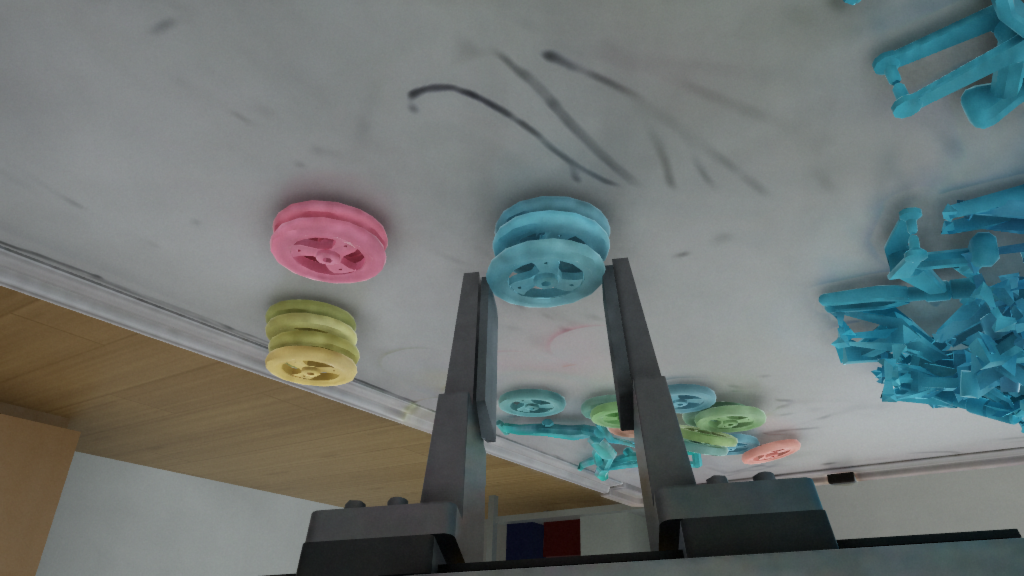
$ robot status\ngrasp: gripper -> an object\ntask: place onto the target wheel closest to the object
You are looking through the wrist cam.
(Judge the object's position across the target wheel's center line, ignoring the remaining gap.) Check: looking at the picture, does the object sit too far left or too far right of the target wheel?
Too far left
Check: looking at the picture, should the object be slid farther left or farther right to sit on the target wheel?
Farther right
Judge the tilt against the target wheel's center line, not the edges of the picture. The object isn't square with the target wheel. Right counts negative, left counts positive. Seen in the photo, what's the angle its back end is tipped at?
-3.9°
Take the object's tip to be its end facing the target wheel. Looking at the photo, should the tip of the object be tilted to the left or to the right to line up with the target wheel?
To the right.
